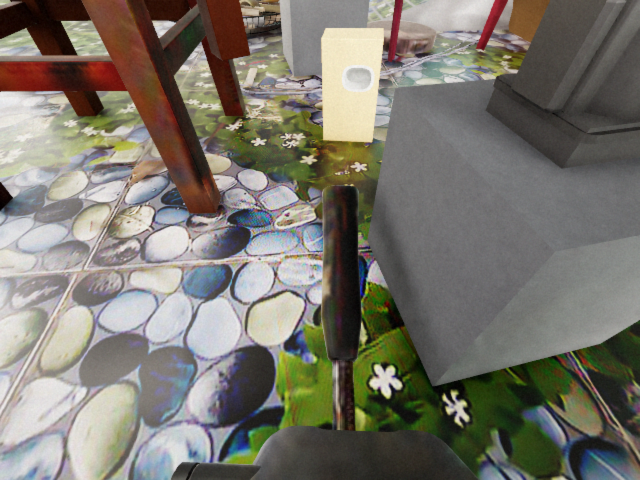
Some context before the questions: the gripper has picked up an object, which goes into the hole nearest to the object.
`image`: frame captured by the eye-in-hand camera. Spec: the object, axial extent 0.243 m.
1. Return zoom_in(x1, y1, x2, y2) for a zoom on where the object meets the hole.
zoom_in(180, 10, 490, 320)
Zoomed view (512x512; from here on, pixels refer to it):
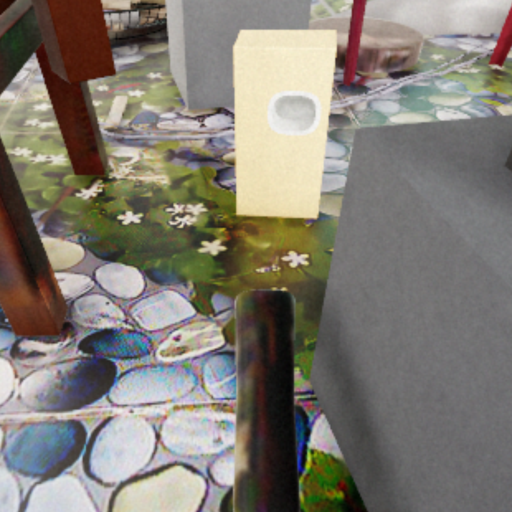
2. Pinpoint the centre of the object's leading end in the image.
[265, 301]
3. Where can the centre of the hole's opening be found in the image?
[294, 113]
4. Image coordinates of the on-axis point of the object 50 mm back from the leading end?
[265, 391]
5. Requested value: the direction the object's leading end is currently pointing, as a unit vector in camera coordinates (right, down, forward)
[0.03, -0.87, 0.49]
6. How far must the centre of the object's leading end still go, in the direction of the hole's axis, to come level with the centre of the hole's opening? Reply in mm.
Hard to tell from this far: probably 171 to 214 mm. A closer look would help.
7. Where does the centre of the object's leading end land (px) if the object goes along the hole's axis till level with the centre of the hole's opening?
[288, 130]
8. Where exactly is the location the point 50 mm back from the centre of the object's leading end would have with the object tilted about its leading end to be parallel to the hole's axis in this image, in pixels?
[254, 375]
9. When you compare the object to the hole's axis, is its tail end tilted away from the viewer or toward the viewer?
away
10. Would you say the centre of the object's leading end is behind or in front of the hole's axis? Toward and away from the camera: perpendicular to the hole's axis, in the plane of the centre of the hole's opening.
behind
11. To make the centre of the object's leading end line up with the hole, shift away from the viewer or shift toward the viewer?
toward
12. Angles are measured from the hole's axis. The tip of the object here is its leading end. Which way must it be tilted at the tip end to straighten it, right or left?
right
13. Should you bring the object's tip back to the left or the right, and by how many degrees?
The right, 6°
